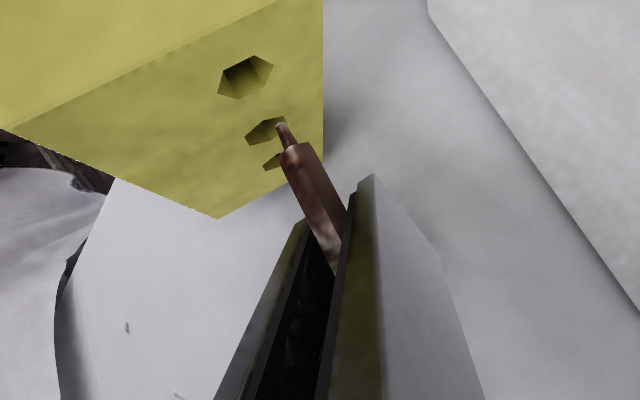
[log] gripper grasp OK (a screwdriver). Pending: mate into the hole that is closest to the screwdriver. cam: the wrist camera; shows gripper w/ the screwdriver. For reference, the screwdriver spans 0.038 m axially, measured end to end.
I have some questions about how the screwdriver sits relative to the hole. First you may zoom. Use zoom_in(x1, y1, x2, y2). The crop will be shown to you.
zoom_in(170, 40, 410, 280)
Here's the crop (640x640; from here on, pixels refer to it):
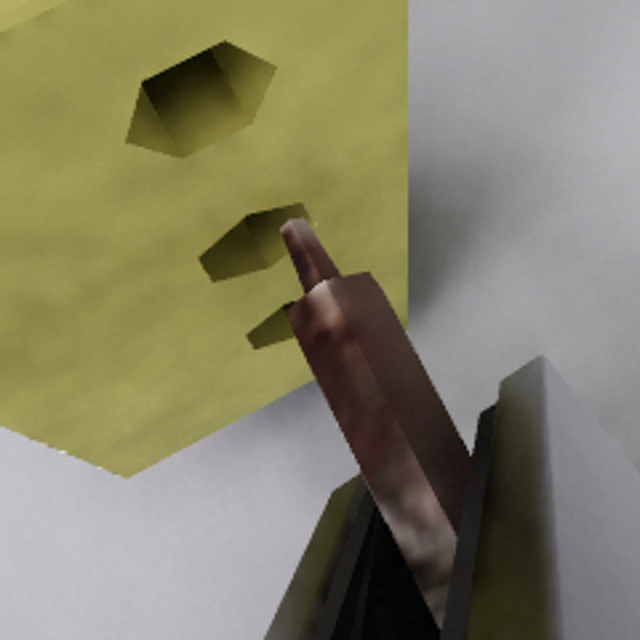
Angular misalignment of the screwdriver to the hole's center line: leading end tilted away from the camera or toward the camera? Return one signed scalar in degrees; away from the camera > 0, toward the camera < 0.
5
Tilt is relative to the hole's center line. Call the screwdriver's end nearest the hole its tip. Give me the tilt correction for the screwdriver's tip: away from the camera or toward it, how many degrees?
Toward the camera, 5°
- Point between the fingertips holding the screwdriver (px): (519, 536)
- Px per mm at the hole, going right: 12.1
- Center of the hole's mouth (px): (259, 243)
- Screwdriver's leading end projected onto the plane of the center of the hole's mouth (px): (281, 206)
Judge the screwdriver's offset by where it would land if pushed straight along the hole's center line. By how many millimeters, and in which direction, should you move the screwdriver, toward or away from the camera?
3.9 mm away from the camera
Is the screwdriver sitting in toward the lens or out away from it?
in
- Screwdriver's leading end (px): (293, 226)
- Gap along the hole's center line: 1.9 mm
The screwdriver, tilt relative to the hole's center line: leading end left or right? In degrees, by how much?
Right, 2°
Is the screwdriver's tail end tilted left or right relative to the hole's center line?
Left
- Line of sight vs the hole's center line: 66°
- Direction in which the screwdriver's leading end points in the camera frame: [-0.44, -0.86, 0.25]
